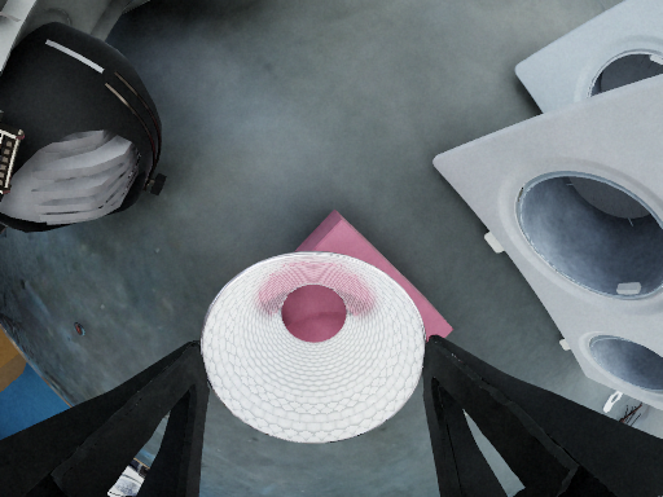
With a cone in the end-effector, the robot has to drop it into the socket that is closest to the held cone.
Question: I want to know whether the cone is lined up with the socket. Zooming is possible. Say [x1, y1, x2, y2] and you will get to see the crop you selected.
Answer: [160, 130, 490, 460]
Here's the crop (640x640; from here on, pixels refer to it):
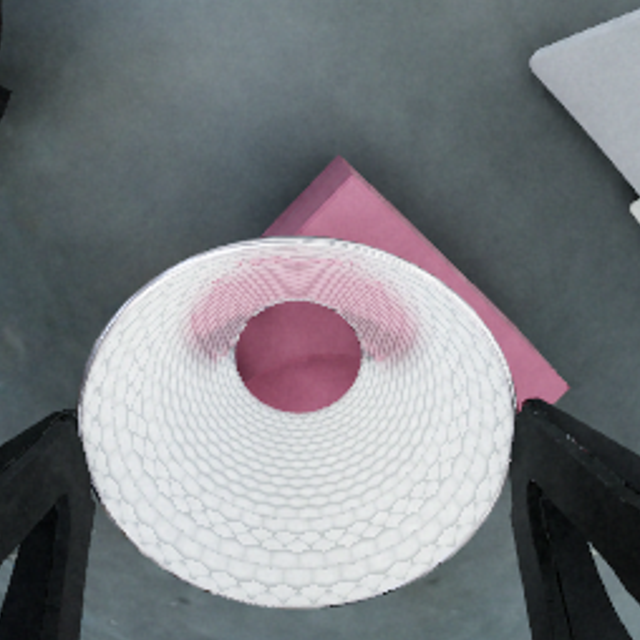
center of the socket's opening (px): (325, 448)
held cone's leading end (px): (298, 358)
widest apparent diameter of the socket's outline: 213 px
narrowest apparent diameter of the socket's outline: 171 px
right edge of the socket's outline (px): (430, 440)
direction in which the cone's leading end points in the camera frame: [-0.05, -0.20, 0.98]
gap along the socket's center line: 5.8 mm
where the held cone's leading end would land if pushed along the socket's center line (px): (298, 347)
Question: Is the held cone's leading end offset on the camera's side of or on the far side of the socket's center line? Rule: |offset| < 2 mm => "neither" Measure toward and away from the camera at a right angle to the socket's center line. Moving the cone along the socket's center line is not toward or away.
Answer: camera's side
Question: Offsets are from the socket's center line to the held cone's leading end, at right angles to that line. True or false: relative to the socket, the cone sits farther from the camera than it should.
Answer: False
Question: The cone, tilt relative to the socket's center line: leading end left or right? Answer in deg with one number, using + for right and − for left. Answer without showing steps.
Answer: 0
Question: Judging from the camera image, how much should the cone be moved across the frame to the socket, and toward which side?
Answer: 5.1 mm toward the right
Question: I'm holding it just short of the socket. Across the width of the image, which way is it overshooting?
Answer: To the left.
